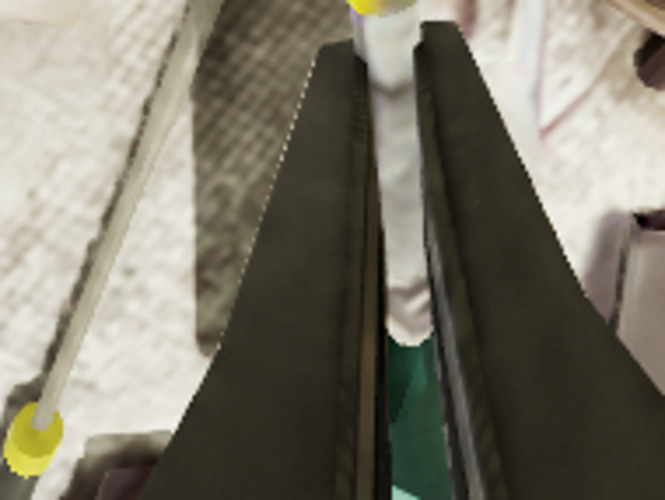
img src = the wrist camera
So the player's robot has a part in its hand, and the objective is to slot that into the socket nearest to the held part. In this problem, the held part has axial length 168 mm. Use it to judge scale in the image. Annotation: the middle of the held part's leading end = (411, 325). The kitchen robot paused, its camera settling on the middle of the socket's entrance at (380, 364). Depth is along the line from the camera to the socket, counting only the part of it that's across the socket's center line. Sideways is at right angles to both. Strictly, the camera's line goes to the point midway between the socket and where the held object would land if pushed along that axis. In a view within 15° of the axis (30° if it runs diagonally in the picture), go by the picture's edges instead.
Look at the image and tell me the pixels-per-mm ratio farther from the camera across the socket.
10.6

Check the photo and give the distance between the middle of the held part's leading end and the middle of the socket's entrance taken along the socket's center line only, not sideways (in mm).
3.7 mm

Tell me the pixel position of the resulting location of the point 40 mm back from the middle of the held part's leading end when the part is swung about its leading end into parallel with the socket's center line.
(484, 116)

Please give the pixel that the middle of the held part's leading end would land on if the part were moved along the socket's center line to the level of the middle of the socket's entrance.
(405, 341)

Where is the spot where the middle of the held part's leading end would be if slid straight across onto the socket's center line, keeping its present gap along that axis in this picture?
(386, 348)

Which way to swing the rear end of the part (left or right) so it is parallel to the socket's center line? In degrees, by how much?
Right, 14°

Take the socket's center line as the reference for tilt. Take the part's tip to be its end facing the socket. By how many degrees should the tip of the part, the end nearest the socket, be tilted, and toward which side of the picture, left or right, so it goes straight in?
14° to the left

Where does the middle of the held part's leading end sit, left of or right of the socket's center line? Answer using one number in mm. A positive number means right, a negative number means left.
+1.8

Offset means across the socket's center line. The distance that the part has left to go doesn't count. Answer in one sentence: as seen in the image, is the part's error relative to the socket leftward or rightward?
Its error is rightward.

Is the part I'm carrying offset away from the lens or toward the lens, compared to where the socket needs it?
It's offset away from the lens.

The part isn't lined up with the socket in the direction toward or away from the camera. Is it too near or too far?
Too far

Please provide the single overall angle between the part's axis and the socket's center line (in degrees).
14°
